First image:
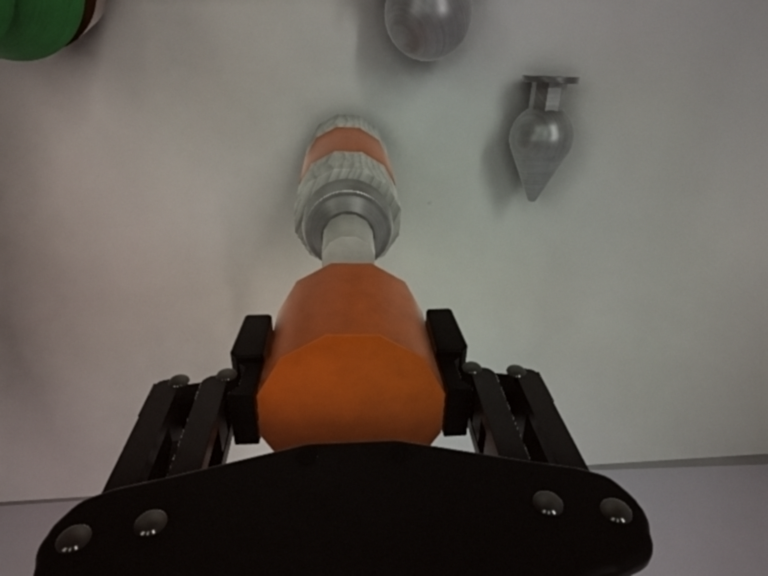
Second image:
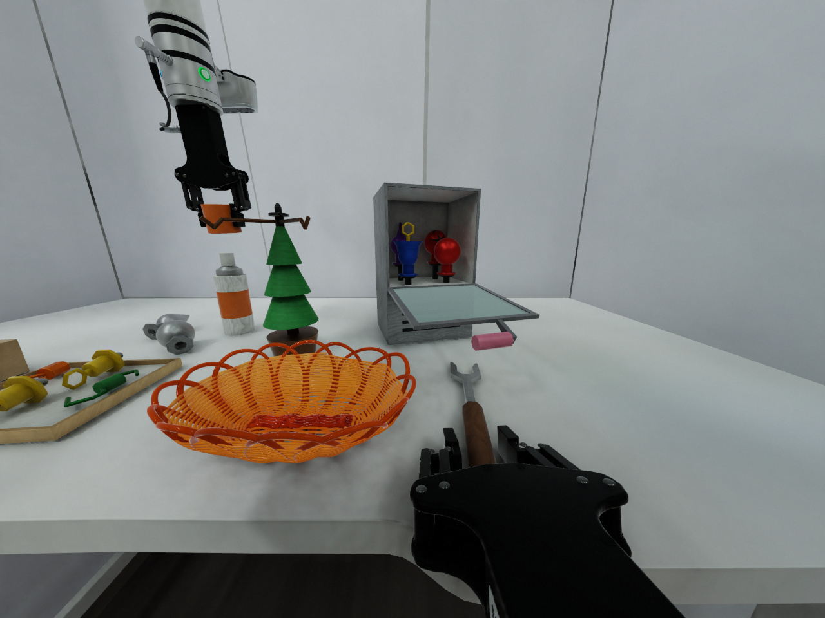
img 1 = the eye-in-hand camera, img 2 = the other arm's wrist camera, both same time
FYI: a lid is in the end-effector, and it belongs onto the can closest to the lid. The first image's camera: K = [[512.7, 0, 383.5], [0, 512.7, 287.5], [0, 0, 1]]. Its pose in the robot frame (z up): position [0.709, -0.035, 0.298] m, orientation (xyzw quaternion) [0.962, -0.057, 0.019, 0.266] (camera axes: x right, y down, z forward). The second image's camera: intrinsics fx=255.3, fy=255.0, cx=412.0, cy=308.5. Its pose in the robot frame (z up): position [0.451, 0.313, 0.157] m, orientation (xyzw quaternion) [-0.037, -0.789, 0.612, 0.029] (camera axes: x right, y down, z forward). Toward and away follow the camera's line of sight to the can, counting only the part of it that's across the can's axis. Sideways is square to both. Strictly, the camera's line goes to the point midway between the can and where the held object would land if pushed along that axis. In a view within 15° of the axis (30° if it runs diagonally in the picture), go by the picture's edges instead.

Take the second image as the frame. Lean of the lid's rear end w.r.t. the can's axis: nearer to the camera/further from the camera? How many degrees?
5° nearer

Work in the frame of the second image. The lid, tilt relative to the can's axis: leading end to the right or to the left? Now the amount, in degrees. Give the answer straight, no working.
3° right

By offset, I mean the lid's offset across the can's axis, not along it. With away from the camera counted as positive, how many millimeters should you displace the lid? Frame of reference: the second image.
-6 mm

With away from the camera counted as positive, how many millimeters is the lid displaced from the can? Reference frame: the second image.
6 mm

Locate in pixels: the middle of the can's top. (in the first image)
(348,261)

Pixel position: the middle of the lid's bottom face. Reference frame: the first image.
(350,328)

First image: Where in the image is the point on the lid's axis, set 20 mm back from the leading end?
(351,365)

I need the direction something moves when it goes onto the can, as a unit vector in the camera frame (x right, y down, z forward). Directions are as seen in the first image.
[-0.07, -0.51, 0.86]

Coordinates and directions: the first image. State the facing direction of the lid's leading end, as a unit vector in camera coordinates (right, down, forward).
[-0.06, -0.42, 0.90]

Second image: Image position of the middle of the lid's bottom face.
(225,232)

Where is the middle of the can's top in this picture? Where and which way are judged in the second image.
(226,252)

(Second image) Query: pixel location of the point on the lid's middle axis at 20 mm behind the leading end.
(222,218)

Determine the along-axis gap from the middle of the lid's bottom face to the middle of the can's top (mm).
30

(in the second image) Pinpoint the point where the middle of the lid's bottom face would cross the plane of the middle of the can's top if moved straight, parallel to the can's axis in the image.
(229,252)

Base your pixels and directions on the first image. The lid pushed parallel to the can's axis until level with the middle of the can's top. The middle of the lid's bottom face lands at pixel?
(349,278)

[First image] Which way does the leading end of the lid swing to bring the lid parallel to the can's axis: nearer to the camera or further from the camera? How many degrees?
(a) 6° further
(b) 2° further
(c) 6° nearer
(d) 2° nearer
c

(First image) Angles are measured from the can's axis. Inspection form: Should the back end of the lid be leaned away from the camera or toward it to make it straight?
The back end should be leaned 6° away from the camera.
